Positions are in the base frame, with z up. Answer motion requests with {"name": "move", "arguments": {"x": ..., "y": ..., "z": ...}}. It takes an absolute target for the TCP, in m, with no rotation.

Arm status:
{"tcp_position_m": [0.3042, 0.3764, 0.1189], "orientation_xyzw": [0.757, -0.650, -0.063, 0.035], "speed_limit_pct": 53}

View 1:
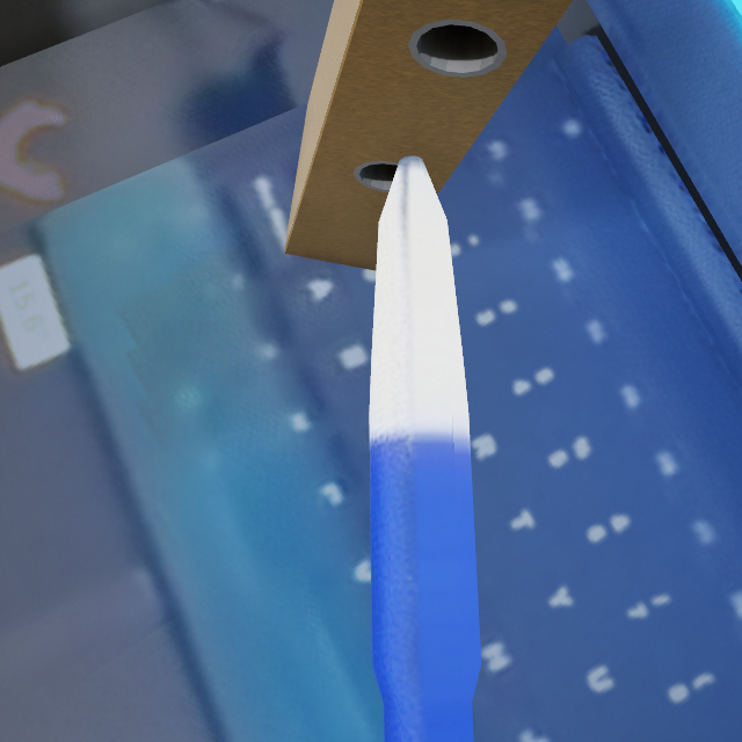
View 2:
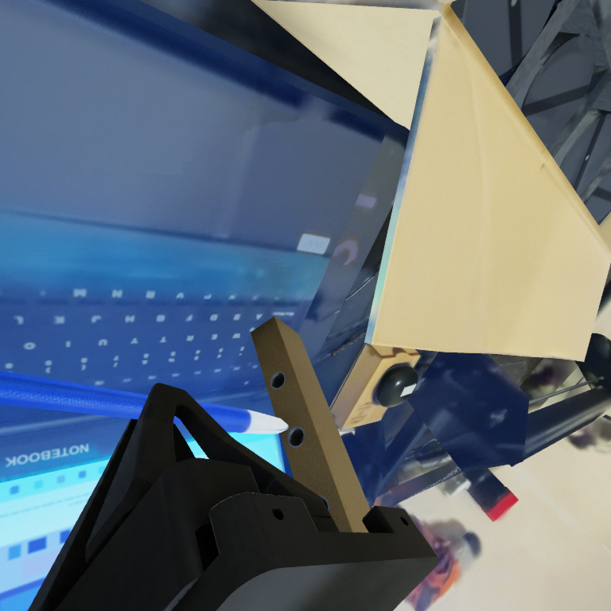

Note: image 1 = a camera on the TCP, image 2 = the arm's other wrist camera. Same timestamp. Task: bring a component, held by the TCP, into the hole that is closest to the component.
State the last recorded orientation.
[0.757, -0.650, -0.063, 0.035]
